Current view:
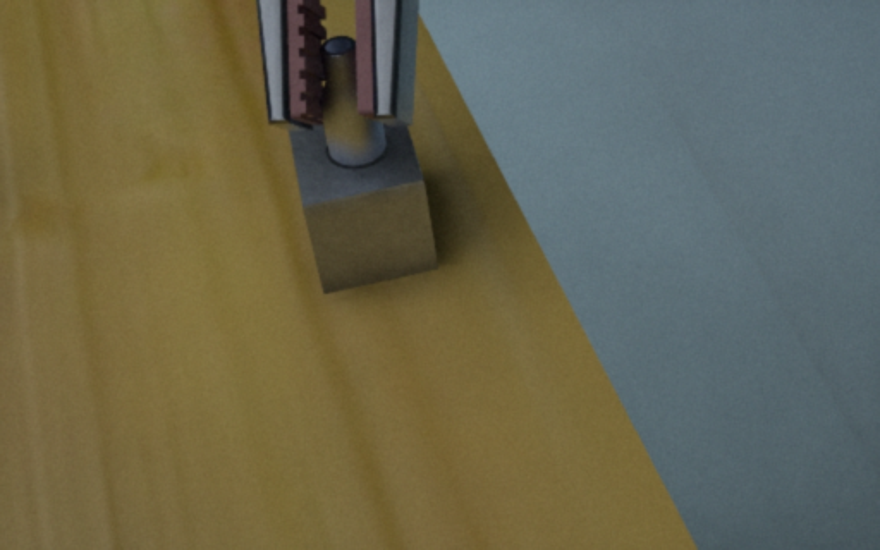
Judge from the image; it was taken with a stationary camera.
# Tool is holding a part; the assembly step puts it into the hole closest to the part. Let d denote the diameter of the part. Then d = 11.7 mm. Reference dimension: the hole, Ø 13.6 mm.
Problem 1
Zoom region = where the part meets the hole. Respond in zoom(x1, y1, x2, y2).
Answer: zoom(260, 0, 460, 200)
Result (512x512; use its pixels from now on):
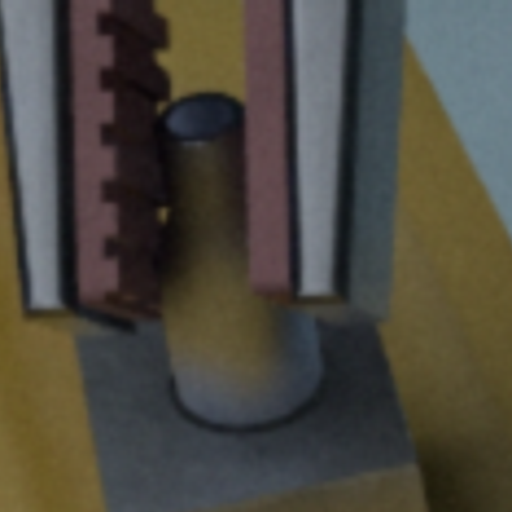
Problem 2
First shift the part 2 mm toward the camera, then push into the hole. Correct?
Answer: Not yet. That move goes the wrong way. Shift the part 2 mm away from the camera. Then guide it straight in.
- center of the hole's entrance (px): [252, 378]
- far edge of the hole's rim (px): [242, 326]
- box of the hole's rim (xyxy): [168, 324, 336, 434]
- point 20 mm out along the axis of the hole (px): [212, 176]
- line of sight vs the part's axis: 53°
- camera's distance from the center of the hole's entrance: 28.9 cm
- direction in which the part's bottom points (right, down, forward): [0.11, 0.73, 0.68]
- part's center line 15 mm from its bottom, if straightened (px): [220, 230]
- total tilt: 2°
